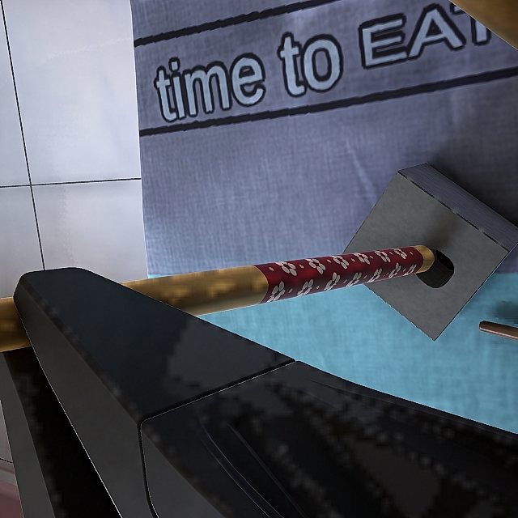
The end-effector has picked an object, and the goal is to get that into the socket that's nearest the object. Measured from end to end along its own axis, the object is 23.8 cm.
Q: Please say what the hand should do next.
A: Tilt the object's rear end 8 degrees to the right and 7 degrees toward the bottom of the picture, pivoting on its leading end. Shift the object 3 mm to the right and 4 mm toward the bottom of the picture. Then push it straight in.

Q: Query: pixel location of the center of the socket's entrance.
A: (434, 268)

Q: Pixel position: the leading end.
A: (423, 258)

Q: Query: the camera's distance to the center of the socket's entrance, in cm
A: 20.2 cm

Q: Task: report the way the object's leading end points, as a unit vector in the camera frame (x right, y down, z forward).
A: [0.63, -0.07, 0.77]

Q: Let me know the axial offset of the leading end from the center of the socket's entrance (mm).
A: 3

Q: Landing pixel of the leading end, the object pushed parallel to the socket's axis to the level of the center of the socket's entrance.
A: (426, 256)
